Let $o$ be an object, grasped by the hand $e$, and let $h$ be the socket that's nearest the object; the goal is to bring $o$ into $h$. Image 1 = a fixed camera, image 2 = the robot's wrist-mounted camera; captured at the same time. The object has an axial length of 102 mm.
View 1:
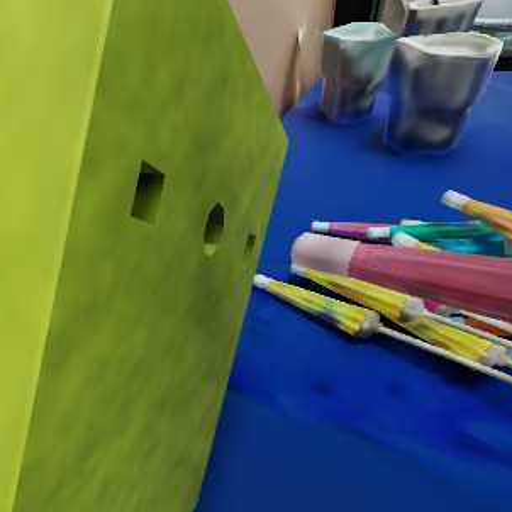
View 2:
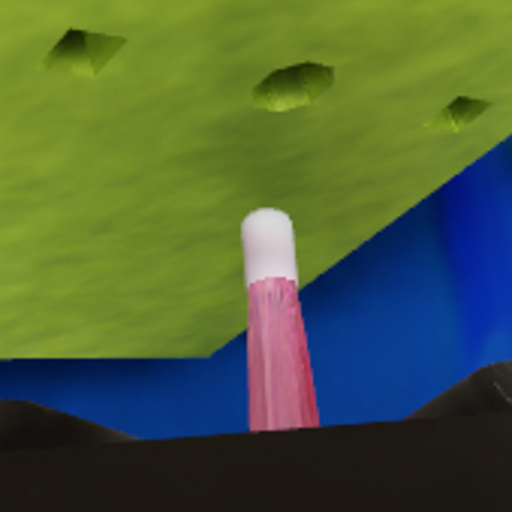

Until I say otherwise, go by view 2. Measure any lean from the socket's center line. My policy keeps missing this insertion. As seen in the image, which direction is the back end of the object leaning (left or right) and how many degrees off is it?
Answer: Left, 10 degrees

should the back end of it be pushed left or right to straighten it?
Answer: right

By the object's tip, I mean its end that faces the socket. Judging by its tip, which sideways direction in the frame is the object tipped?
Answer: Right

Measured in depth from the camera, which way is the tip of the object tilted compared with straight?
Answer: Away from the camera

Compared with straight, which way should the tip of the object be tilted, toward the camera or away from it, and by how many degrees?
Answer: Toward the camera, 7°

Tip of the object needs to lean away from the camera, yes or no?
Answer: No

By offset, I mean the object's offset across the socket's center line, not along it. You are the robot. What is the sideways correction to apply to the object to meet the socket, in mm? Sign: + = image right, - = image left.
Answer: +6.8 mm

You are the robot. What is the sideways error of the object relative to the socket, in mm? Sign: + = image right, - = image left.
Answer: -6.8 mm

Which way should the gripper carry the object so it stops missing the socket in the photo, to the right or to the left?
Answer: It should carry it to the right.

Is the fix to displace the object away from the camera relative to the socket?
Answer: Yes
